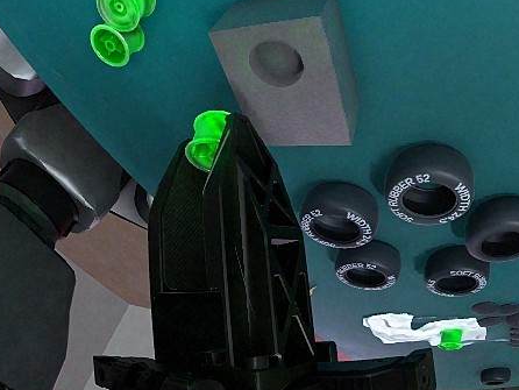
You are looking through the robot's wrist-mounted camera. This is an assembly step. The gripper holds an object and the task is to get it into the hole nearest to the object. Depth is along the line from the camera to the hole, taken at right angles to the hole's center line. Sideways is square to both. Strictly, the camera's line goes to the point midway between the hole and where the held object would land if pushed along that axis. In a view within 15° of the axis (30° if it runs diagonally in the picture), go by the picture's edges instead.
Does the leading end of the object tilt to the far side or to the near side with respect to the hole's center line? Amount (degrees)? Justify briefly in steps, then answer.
If it were straight, the object would be seen about 50° from end-on
It's seen about 52° from end-on
Its tail end leans 52 - 50 = 2° to the far side, so its leading end points to the near side
Answer: Near side, 2°

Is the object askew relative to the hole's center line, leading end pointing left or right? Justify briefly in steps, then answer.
Leading end at [222, 129]
10 mm back along its center line: [216, 152]
If it were straight, that would be at [211, 150]
The difference has a component of 6.1 px right
At about 3.04 px/mm, that's 6.1 / 3.04 = 2.0 mm
Its tail end leans asin(2.0 / 10) = 12° that way, so its leading end points left
Answer: Left

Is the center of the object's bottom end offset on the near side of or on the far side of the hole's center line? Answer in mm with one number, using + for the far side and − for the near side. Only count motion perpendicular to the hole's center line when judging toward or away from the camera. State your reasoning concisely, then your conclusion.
Leading end at [222, 129], hole at [275, 64]
Gap along the axis ≈ 30.9 mm
Pushed straight in, it lands at [251, 78]
Its miss has a component of 23.9 px to the far side
Scale that way ≈ 1.96 px/mm
Offset = 23.9 / 1.96 = 12.2 mm
Answer: 12.2

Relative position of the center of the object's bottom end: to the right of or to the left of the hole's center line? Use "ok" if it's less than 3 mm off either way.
Left
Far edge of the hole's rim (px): [265, 82]
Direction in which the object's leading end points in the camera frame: [0.15, -0.71, 0.68]
